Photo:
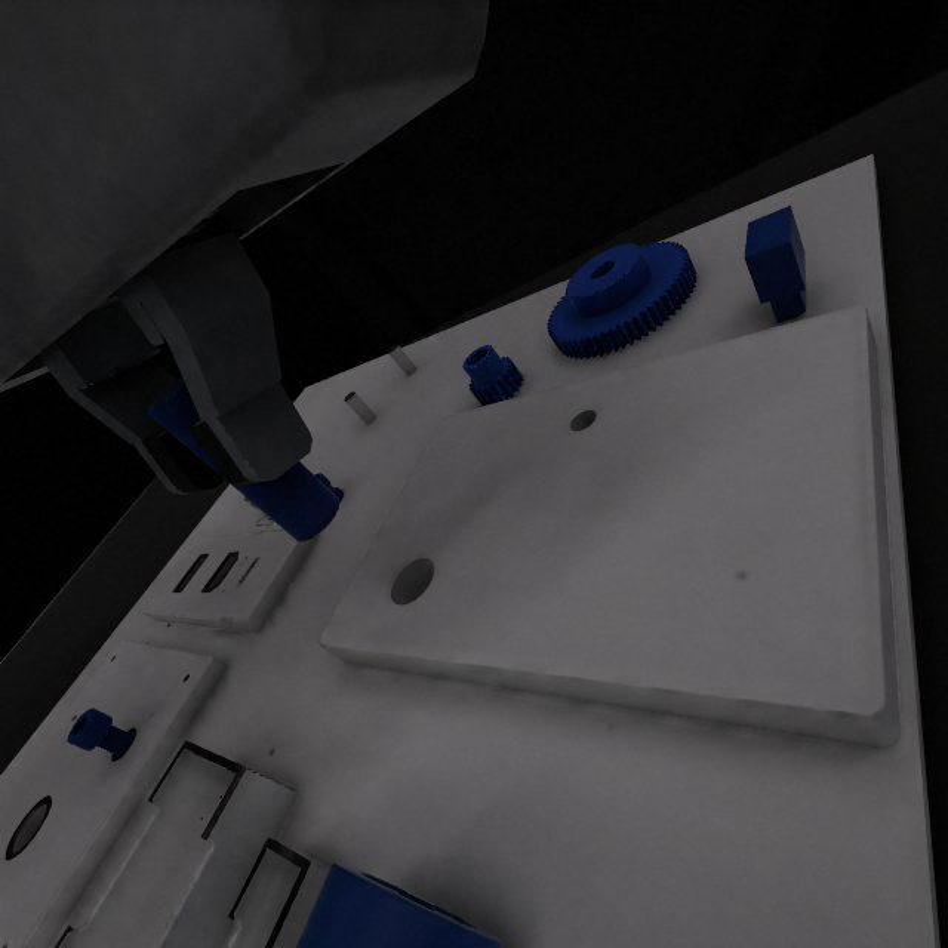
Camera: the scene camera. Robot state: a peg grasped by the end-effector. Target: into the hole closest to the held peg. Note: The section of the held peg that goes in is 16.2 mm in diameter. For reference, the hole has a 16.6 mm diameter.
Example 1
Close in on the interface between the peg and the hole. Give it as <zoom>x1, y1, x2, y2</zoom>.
<zoom>120, 240, 480, 600</zoom>
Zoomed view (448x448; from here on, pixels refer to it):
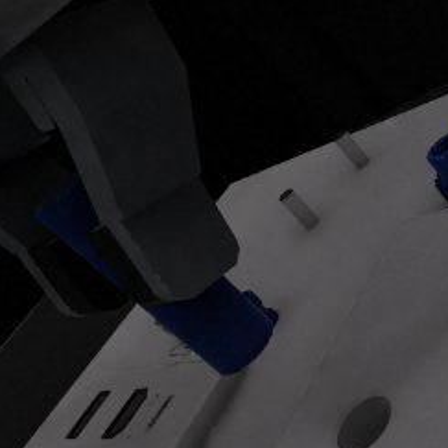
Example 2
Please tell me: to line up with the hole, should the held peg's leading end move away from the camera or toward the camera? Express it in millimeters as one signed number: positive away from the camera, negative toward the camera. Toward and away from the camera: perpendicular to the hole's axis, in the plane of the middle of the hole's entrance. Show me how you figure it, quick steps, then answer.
Leading end at (246, 348), hole at (363, 424)
Gap along the axis ≈ 35.0 mm
Pushed straight in, it lands at (344, 432)
Its miss has a component of 8.7 px away from the camera
Scale that way ≈ 2.23 px/mm
Offset = 8.7 / 2.23 = 3.9 mm
Answer: -3.9
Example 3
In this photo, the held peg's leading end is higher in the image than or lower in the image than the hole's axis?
Lower
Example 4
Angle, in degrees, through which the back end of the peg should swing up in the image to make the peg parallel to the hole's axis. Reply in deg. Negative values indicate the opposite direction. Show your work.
Leading end at (246, 348)
30 mm back along its center line: (145, 255)
If it were straight, that would be at (142, 258)
The difference has a component of 3.9 px up in the image
At about 5.07 px/mm, that's 3.9 / 5.07 = 0.8 mm
Its back end leans asin(0.8 / 30) = 2° that way, so its leading end points down in the image
Answer: -2
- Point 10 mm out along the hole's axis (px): (337, 401)
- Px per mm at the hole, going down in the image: 4.1
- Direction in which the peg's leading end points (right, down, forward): [0.54, 0.67, 0.51]
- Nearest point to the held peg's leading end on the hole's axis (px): (266, 337)
